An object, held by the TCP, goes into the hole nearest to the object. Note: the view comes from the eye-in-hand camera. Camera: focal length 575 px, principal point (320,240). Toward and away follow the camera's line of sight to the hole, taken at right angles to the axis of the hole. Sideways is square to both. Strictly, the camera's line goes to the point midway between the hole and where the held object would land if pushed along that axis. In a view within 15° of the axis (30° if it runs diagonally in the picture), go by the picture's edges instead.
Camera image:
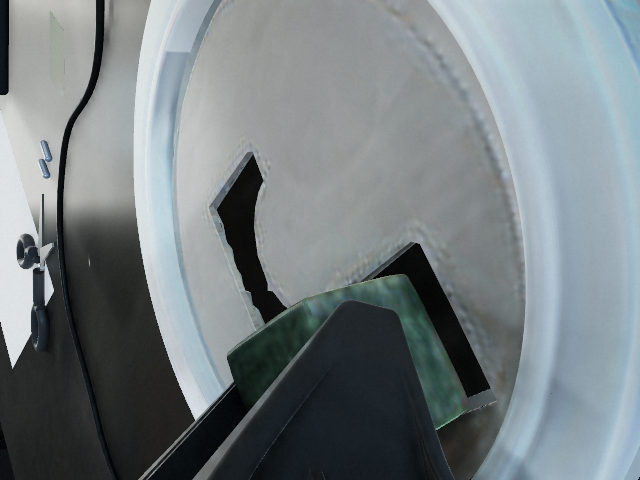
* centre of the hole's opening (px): (400,347)
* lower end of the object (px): (391,360)
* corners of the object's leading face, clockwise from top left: (323,323), (408,269), (476,407), (375,443)
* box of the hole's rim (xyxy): [326, 236, 500, 442]
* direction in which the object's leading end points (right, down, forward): [0.71, -0.11, 0.70]
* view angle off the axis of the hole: 48°
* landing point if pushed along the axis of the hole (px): (398,357)
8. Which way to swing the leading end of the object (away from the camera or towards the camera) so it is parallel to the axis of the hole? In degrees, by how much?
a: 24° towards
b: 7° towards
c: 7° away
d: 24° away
b
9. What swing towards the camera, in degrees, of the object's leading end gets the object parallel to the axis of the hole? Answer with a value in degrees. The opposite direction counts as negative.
7
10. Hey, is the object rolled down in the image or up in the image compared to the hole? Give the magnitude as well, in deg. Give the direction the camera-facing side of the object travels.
down, 1°
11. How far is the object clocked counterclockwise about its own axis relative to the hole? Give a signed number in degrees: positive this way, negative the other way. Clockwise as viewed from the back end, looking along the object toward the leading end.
-1
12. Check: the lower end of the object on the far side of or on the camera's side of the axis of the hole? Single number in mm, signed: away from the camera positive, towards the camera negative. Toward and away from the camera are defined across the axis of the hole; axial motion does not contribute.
2.1
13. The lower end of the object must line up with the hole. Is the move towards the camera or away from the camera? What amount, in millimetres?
towards, 2.1 mm
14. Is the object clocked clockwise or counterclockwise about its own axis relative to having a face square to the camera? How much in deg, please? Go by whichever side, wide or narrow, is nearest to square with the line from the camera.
counterclockwise, 3°
